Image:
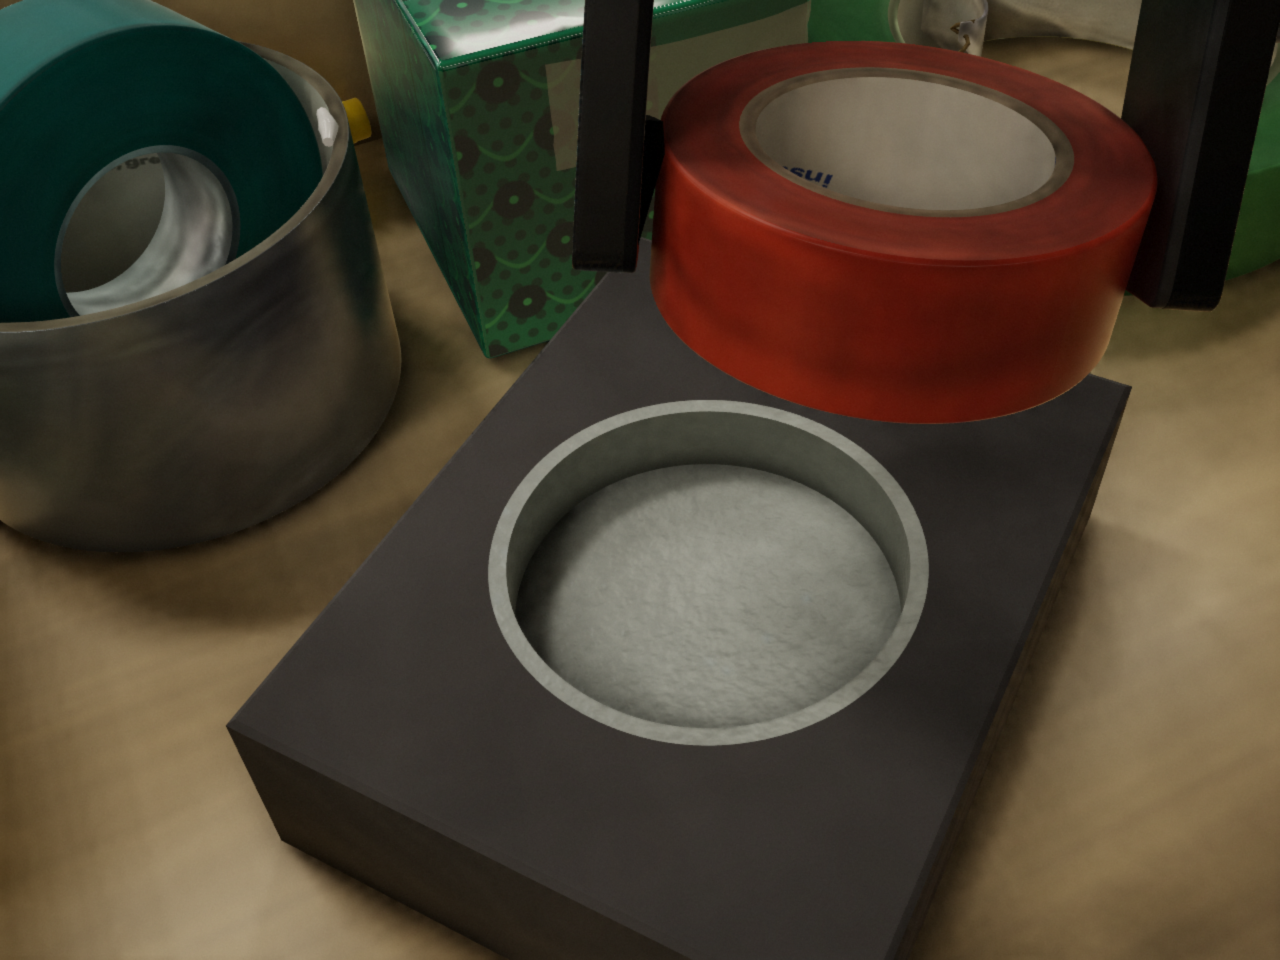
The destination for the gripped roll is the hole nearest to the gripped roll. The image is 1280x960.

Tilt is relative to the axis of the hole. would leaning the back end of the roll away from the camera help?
no
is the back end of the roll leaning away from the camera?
yes
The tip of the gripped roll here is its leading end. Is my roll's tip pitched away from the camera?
No.
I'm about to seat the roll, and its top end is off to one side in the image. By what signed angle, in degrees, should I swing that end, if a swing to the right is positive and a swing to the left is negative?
-4°
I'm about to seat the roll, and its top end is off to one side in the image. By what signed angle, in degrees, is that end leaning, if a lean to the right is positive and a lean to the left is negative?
4°
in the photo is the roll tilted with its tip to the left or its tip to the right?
left
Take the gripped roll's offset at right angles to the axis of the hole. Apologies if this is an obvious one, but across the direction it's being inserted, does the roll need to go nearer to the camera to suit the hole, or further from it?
nearer
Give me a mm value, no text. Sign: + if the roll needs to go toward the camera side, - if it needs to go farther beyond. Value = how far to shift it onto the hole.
10
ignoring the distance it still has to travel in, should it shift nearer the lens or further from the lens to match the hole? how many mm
nearer the lens, 10 mm
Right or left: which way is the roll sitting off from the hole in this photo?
right
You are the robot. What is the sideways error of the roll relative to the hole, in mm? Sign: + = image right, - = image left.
+19 mm
